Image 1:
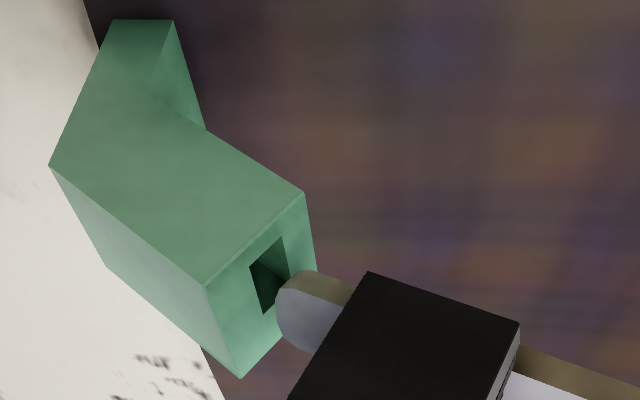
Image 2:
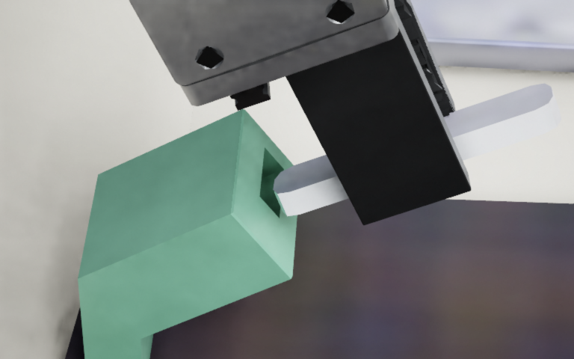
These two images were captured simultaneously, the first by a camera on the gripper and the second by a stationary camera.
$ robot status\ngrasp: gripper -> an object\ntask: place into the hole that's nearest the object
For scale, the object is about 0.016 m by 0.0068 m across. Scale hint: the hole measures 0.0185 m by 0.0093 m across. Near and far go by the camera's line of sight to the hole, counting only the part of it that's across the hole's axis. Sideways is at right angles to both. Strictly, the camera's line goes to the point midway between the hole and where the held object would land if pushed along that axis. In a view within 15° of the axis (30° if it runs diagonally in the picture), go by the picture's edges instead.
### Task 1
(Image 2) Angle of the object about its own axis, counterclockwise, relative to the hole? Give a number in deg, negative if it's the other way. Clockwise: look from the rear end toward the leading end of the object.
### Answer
-17

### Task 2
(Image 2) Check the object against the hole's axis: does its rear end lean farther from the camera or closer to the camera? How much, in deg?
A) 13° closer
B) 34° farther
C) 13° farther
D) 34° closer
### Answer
C

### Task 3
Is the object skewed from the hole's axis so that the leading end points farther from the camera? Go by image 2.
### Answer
No

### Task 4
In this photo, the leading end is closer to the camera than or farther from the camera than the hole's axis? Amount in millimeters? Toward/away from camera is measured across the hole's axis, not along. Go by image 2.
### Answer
Closer, 5.4 mm

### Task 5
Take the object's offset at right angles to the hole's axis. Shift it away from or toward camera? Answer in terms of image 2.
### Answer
Away

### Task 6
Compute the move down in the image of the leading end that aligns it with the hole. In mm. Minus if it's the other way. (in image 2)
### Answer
-3.9

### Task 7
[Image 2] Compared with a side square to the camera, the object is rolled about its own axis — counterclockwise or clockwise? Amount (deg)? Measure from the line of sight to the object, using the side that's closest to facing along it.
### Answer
Counterclockwise, 23°
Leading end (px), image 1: (285, 301)
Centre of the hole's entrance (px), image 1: (272, 276)
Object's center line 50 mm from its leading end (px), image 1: (517, 392)
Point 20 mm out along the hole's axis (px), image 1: (347, 331)
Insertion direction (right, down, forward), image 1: [-0.75, -0.47, 0.46]
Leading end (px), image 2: (278, 195)
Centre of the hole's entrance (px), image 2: (271, 182)
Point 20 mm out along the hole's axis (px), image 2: (336, 154)
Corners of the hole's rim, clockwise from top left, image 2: (264, 147), (283, 169), (279, 218), (259, 196)
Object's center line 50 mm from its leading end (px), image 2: (461, 134)
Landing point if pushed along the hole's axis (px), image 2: (269, 199)
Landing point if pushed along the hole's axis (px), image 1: (275, 294)
